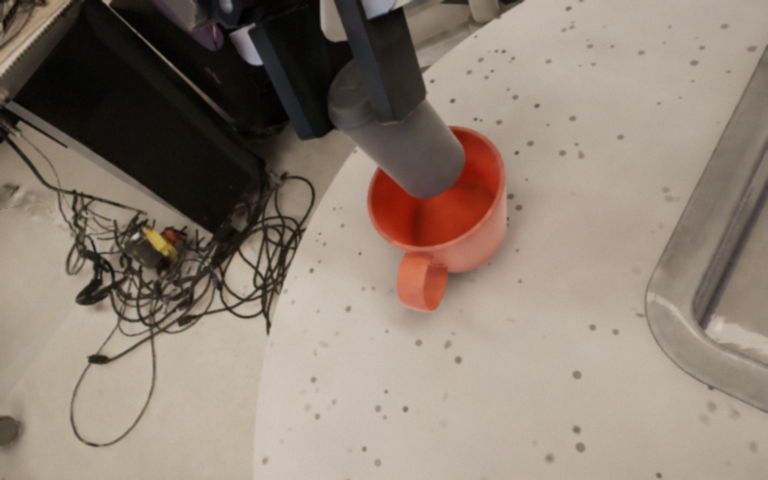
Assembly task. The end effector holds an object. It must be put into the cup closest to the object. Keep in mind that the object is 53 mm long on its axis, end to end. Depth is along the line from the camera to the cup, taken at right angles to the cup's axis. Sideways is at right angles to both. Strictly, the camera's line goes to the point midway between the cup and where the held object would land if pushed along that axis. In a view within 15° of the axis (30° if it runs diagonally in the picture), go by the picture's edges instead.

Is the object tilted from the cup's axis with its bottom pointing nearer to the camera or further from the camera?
Nearer
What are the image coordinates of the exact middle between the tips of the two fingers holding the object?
(368, 120)
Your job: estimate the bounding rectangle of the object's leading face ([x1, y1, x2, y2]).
[404, 139, 466, 200]
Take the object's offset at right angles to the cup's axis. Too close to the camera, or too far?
Too far.
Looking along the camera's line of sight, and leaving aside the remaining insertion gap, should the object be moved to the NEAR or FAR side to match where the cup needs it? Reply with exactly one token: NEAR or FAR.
NEAR
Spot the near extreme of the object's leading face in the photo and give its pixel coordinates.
(448, 192)
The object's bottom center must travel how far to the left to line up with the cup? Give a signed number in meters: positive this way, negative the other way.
0.0041
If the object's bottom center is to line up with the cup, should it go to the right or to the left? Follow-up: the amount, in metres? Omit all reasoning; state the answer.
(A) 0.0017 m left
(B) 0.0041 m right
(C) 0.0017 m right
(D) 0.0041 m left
D
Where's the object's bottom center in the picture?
(434, 169)
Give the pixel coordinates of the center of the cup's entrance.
(431, 184)
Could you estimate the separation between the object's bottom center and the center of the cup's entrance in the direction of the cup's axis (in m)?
0.0033 m
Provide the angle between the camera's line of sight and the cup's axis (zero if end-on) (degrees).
37°
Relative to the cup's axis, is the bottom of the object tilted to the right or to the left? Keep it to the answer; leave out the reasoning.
Right
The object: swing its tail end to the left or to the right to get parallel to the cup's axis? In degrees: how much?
Right, 8°
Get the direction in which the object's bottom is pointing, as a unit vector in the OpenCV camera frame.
[0.54, 0.39, 0.75]
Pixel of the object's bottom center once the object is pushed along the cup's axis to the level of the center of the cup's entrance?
(437, 173)
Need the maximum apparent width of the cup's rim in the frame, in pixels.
136 px
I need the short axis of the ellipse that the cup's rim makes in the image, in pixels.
108 px
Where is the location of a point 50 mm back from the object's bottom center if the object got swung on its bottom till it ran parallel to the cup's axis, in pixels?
(383, 81)
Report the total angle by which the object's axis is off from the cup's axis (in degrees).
9°
